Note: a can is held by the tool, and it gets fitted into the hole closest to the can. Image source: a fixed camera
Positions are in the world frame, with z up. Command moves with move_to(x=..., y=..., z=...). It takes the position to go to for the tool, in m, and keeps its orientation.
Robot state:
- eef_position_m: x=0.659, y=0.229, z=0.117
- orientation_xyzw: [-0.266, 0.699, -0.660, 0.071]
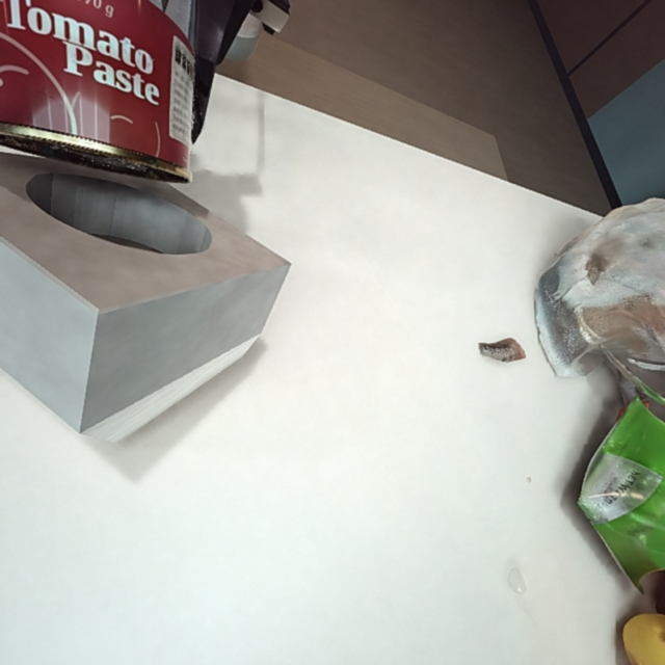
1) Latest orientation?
[-0.266, 0.699, -0.660, 0.071]
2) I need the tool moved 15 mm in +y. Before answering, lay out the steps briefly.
Now at x=0.659, y=0.229, z=0.117
Move by x=0.000, y=0.015, z=0.000
x: 0.659 + 0.000 = 0.659
y: 0.229 + 0.015 = 0.244
z: 0.117 + 0.000 = 0.117
=> move_to(x=0.659, y=0.244, z=0.117)
